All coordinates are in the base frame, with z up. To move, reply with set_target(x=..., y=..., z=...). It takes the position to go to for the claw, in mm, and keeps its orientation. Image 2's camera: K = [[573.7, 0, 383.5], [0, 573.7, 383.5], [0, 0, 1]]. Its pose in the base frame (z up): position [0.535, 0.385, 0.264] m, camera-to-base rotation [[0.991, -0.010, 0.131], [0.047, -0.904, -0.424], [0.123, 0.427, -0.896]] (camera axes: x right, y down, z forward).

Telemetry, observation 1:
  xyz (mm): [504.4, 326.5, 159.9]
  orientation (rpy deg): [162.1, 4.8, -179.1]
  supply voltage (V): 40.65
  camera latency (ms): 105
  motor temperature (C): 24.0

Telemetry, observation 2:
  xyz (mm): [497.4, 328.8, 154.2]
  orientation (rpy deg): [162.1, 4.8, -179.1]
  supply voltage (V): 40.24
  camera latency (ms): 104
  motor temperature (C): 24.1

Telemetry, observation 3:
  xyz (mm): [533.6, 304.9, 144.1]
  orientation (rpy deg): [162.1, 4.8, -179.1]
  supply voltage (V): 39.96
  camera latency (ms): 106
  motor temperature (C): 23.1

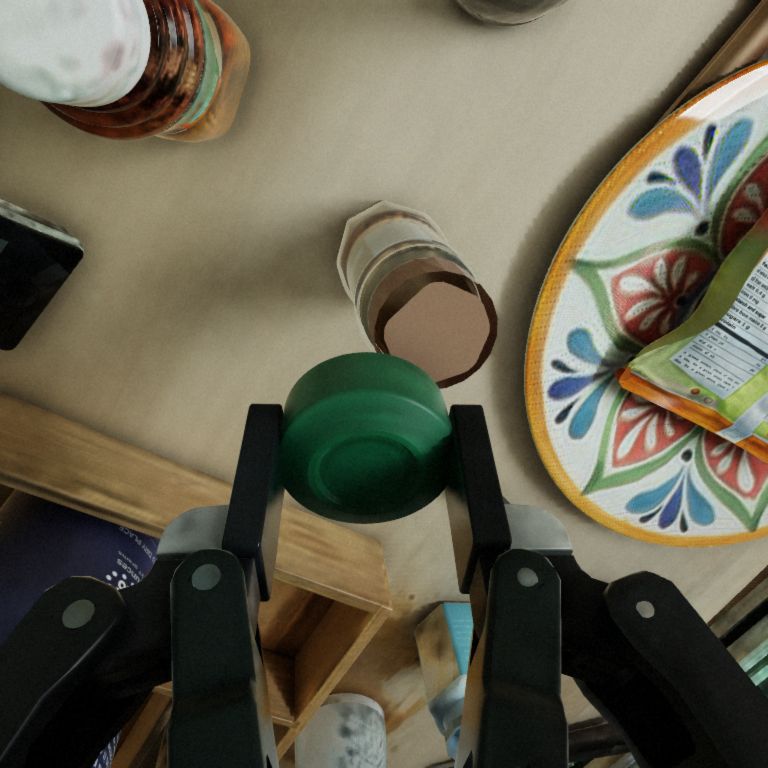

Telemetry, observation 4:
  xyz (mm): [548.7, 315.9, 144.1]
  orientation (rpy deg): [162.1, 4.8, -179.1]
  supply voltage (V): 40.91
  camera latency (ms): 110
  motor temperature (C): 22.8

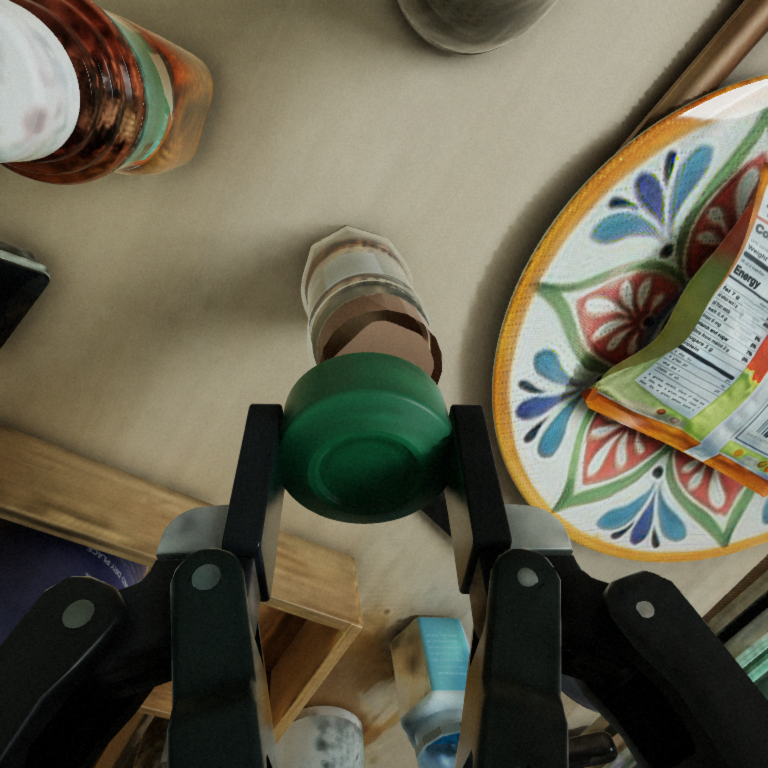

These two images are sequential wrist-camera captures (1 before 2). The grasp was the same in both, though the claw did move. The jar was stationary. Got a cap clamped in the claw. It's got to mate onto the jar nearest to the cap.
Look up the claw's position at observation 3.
[533.6, 304.9, 144.1]
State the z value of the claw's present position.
144.1 mm
